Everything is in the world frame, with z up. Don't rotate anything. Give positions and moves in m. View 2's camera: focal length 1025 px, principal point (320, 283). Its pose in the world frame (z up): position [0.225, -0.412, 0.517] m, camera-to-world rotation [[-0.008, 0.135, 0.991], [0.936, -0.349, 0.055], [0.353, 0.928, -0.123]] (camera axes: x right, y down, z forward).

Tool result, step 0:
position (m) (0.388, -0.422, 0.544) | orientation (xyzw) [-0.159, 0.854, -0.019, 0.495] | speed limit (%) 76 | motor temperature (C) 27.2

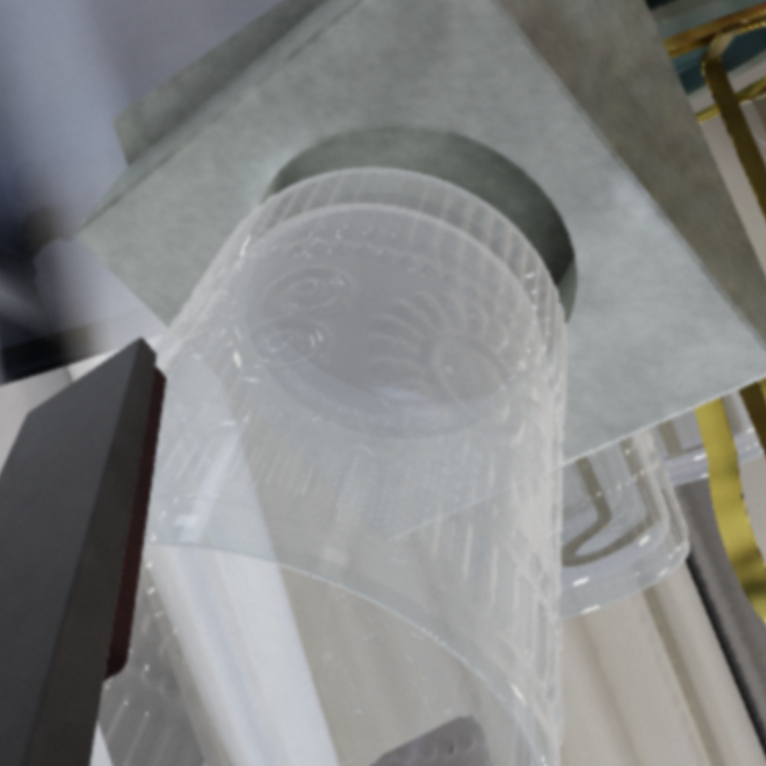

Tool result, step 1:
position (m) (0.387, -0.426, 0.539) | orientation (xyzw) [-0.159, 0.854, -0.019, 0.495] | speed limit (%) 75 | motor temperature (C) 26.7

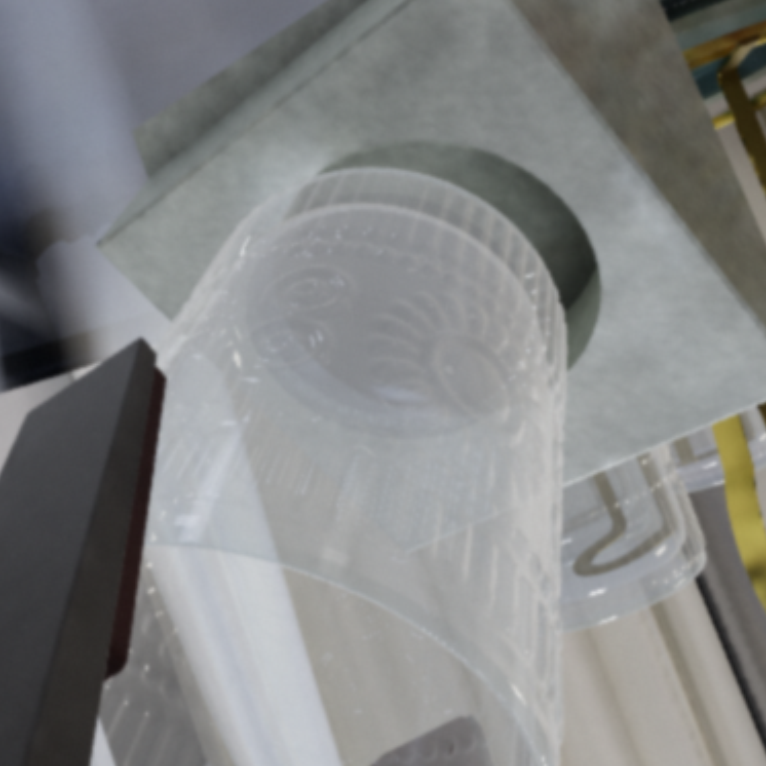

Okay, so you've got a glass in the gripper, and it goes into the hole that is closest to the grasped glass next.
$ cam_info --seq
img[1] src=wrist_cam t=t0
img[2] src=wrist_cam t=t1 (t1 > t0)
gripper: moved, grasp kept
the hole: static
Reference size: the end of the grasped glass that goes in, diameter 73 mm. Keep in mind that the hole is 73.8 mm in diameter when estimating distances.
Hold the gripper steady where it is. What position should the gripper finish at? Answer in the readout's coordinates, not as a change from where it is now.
(0.387, -0.426, 0.539)

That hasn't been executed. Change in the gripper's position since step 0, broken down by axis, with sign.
(-0.001, -0.004, -0.005)

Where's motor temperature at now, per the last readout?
26.7 C

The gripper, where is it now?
(0.387, -0.426, 0.539)
